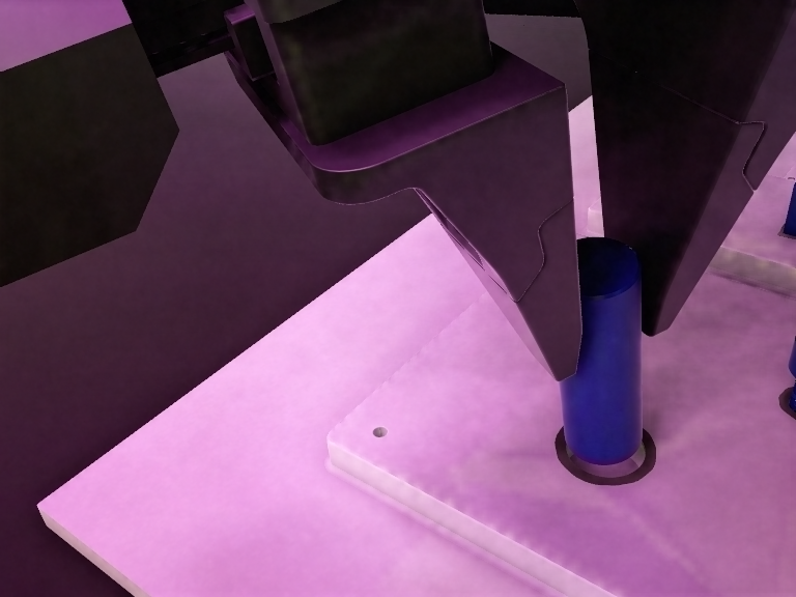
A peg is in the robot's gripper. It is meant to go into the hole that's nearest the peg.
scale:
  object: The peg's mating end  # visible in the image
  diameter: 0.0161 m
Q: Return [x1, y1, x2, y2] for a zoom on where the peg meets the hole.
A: [386, 187, 796, 597]
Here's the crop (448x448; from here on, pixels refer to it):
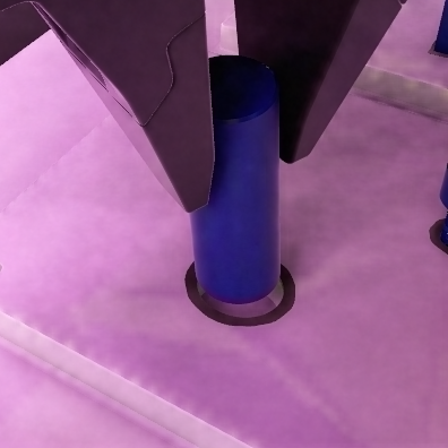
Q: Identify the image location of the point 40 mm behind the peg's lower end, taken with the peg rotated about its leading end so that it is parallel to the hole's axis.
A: [253, 102]
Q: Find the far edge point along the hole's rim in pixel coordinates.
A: [242, 256]
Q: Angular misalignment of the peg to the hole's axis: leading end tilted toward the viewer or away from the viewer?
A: away
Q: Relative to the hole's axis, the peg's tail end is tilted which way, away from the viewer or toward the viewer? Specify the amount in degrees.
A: toward, 9.9°
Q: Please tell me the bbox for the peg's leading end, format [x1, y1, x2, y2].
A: [195, 238, 279, 305]
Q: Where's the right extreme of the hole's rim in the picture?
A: [284, 291]
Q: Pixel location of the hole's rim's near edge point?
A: [236, 317]
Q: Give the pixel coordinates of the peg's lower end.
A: [237, 271]
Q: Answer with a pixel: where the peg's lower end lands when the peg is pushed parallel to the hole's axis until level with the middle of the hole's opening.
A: [234, 296]
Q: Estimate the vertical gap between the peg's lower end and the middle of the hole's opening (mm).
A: 7 mm
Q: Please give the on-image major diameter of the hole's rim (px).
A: 88 px
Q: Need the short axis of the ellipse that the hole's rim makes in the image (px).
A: 60 px
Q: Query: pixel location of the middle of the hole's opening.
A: [239, 285]
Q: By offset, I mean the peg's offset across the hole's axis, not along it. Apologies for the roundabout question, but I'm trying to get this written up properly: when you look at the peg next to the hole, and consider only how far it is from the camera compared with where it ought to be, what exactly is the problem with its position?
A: It's too close to the camera
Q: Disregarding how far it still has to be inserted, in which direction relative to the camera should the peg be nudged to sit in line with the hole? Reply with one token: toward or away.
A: away
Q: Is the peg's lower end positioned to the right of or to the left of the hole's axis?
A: left
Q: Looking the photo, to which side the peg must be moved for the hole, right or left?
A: Right
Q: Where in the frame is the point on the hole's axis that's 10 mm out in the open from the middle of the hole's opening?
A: [243, 249]
